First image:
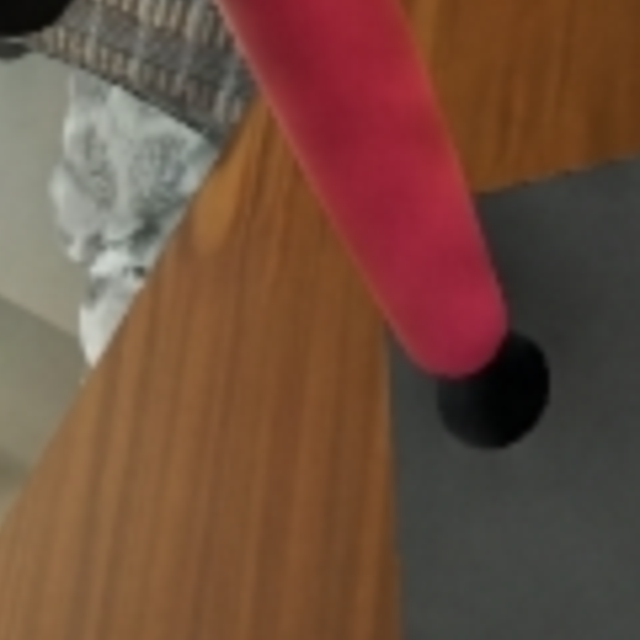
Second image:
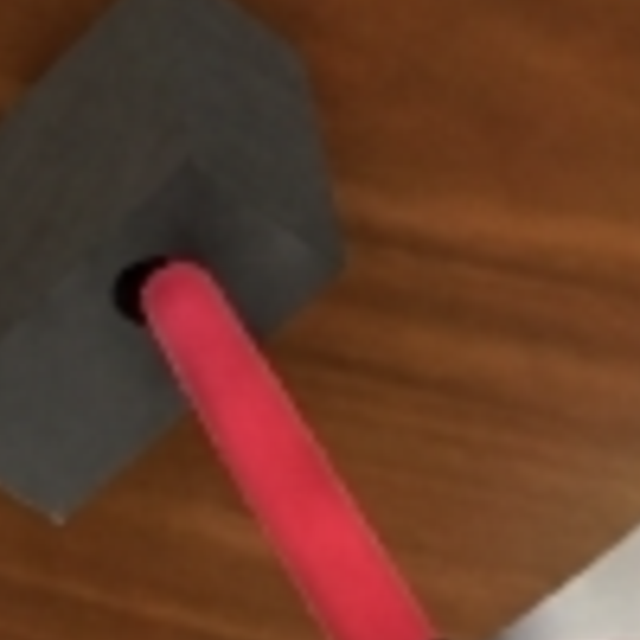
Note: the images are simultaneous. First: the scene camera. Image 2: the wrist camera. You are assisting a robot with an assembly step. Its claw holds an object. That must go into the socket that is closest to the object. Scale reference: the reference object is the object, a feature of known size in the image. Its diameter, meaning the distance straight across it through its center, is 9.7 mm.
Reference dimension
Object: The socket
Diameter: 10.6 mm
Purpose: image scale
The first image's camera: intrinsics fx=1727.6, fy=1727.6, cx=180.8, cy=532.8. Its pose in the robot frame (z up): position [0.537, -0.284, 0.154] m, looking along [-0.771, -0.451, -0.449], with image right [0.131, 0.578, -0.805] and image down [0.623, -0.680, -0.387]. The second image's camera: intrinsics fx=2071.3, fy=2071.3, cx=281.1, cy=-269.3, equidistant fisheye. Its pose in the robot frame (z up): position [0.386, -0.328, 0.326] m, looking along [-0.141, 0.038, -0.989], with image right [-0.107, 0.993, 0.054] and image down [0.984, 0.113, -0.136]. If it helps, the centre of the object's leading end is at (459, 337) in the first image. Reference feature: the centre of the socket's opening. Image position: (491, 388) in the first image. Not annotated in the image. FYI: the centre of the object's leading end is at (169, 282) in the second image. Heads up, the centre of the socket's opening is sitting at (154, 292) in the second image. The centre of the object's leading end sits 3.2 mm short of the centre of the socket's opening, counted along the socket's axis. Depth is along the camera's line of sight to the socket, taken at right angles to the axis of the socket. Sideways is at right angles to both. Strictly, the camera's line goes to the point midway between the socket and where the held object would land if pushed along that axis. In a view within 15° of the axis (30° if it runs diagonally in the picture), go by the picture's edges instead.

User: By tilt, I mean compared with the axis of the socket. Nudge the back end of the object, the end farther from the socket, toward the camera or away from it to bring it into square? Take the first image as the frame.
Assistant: Away from it

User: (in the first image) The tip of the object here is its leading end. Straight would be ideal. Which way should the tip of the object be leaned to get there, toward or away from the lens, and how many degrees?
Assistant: Toward the lens, 11°

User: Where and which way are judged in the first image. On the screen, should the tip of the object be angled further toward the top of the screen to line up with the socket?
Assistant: Yes

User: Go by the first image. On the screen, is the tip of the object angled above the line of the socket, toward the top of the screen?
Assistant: No

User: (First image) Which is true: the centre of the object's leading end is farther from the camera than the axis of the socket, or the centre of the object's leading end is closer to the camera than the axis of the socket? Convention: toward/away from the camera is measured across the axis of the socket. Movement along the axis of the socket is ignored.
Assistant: farther

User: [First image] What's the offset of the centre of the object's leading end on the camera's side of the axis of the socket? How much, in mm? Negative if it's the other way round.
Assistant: -3

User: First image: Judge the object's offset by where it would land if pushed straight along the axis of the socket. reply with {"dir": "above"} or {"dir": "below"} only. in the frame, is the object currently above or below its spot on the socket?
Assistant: {"dir": "above"}
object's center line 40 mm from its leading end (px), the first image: (352, 96)
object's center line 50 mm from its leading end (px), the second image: (347, 579)
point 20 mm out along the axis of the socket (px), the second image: (162, 396)
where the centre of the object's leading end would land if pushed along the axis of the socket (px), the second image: (168, 266)
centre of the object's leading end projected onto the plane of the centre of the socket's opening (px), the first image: (476, 344)

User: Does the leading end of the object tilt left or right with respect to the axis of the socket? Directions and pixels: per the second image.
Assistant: left
